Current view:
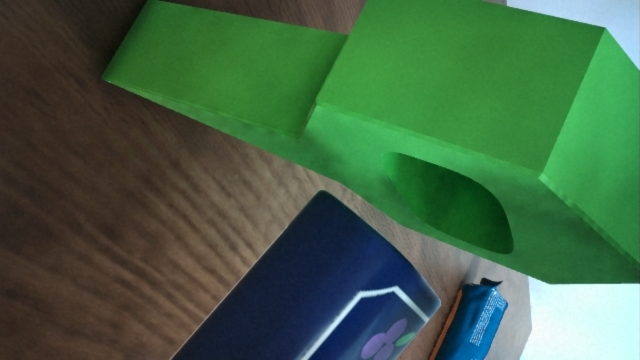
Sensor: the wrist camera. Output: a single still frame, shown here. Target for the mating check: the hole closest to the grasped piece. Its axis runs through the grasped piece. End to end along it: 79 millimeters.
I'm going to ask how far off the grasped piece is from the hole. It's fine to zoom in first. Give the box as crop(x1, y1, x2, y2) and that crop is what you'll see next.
crop(220, 10, 570, 360)
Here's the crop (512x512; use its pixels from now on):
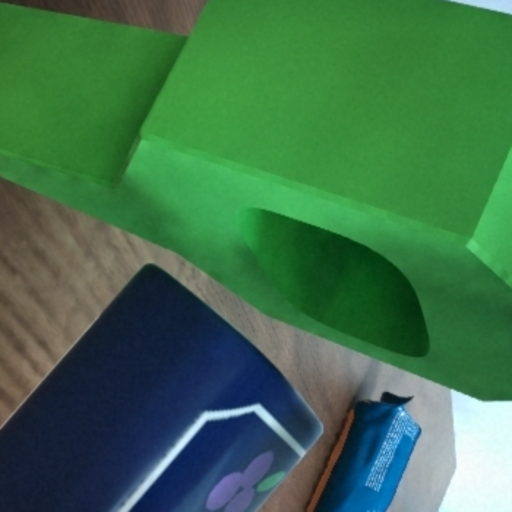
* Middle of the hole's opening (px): (338, 290)
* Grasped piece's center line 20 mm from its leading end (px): (133, 479)
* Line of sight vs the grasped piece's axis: 86.6 deg
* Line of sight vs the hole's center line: 75.7 deg
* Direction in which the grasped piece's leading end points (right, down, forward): [0.66, -0.75, 0.07]
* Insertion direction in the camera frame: [0.44, -0.87, 0.20]
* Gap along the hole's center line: 12 mm
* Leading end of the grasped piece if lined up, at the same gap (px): (297, 377)
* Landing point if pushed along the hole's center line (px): (285, 264)
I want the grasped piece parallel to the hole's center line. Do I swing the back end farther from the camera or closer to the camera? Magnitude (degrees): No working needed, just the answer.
Closer, 4.9 deg
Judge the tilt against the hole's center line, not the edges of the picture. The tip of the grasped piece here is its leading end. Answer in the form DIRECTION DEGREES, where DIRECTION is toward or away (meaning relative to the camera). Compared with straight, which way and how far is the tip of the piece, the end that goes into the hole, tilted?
toward 4.9
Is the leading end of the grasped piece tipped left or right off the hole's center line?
Right
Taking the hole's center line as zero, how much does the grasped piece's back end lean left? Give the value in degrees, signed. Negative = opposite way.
15.4
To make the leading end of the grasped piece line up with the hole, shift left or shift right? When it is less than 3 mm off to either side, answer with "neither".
Right
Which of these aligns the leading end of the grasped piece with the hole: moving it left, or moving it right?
Right
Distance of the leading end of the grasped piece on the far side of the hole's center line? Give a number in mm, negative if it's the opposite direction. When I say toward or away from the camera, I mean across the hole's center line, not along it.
-1
